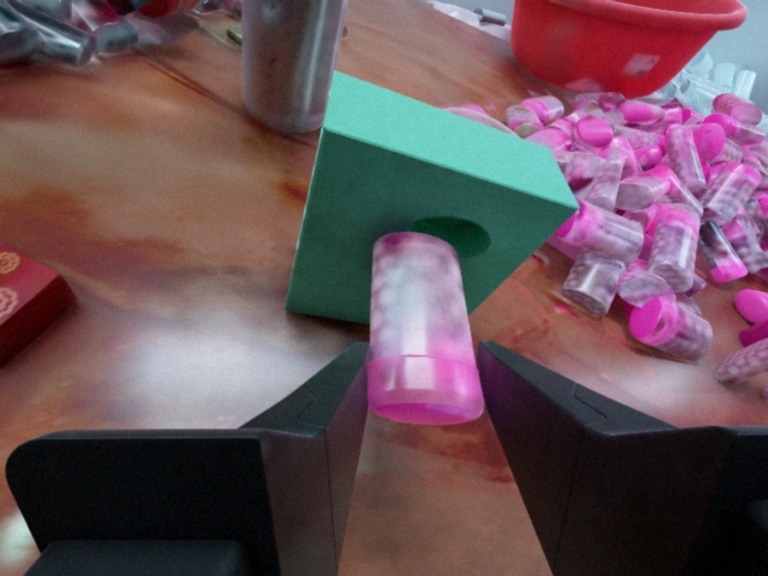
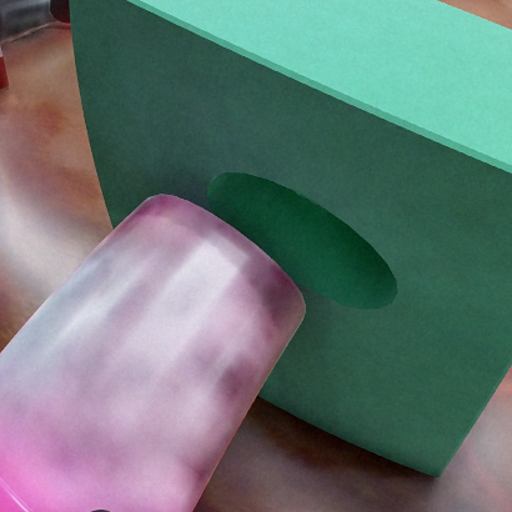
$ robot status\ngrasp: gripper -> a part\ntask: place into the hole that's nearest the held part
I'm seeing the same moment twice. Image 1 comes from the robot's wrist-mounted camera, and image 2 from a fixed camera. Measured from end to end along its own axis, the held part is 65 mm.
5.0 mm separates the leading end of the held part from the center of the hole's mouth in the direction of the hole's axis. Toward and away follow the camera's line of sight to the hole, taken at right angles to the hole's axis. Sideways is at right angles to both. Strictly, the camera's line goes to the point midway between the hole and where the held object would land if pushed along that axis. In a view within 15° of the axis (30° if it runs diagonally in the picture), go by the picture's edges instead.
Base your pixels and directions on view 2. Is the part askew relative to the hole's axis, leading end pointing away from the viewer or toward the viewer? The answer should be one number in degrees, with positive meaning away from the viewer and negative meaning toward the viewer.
-2
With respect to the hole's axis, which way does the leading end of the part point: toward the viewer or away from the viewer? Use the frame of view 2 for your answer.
toward
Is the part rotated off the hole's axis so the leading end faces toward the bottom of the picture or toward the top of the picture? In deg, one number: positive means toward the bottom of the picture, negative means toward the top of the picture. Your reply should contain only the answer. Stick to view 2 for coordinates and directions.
-1
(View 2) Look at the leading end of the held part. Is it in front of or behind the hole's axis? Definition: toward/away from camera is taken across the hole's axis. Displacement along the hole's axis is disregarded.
behind
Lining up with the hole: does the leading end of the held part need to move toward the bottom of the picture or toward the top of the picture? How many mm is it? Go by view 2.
down, 7.7 mm
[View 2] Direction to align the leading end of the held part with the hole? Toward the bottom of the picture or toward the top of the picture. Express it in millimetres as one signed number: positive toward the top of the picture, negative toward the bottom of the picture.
-7.7
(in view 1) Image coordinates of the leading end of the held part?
(417, 249)
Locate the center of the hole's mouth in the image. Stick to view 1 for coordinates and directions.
(450, 237)
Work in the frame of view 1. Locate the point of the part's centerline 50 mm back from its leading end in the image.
(425, 369)
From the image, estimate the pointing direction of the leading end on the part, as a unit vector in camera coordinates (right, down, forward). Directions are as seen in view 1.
[0.01, -0.82, 0.57]
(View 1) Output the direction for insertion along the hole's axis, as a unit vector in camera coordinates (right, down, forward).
[-0.01, -0.81, 0.59]
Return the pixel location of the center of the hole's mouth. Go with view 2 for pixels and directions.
(293, 240)
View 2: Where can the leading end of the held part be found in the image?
(219, 251)
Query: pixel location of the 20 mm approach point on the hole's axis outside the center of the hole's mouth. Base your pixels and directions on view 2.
(221, 334)
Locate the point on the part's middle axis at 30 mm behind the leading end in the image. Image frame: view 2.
(110, 391)
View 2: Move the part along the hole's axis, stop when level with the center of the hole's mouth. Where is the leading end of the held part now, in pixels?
(236, 233)
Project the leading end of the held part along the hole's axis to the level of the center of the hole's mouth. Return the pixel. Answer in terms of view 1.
(416, 240)
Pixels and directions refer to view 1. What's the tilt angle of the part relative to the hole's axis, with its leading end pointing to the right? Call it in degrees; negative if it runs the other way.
1
